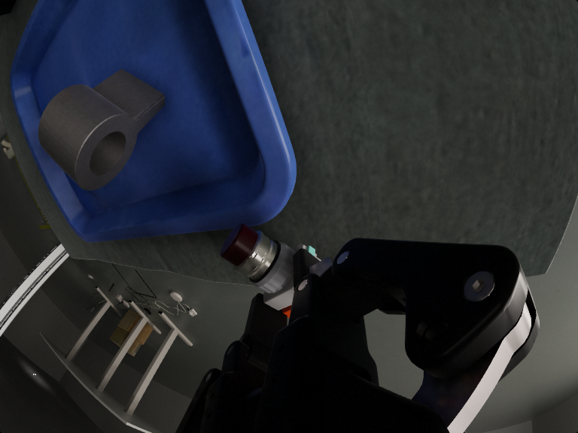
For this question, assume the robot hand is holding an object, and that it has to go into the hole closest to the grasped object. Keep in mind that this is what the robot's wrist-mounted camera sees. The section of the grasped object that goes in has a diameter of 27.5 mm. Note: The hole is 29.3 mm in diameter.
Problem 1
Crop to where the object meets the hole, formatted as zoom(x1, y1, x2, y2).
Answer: zoom(60, 40, 360, 340)
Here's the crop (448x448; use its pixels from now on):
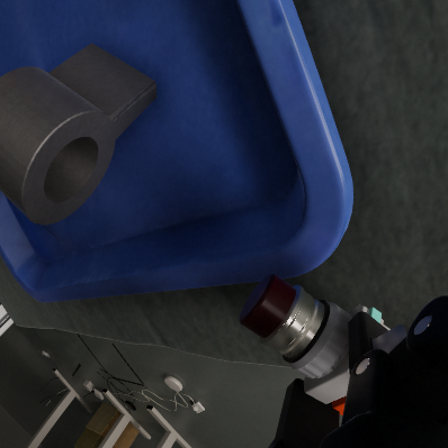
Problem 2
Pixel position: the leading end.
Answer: [254, 296]
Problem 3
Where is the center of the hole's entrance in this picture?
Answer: [72, 170]
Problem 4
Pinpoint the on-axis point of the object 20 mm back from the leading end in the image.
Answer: [300, 327]
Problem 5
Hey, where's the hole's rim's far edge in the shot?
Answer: [86, 181]
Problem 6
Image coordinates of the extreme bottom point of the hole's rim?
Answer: [50, 201]
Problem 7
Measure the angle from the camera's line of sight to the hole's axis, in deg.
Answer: 55
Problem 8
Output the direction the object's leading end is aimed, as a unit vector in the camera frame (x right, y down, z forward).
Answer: [-0.75, -0.57, -0.32]
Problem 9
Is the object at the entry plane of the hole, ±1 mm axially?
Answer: no
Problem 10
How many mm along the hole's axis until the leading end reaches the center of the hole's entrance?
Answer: 87.7 mm
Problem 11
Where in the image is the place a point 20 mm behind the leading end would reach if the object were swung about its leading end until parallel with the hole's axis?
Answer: [302, 328]
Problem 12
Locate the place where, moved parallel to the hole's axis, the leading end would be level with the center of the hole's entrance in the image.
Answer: [75, 164]
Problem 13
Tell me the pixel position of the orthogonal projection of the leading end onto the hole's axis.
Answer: [250, 302]
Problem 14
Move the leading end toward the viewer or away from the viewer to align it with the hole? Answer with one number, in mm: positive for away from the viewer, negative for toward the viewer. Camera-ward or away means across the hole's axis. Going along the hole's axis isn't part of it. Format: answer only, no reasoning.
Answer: 0.7
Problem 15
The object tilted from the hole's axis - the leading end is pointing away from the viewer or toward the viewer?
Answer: toward
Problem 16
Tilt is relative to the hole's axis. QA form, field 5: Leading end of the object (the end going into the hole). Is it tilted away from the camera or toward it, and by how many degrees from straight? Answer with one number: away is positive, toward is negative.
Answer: -11°
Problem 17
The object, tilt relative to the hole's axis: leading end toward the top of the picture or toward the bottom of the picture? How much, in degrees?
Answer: 0 degrees
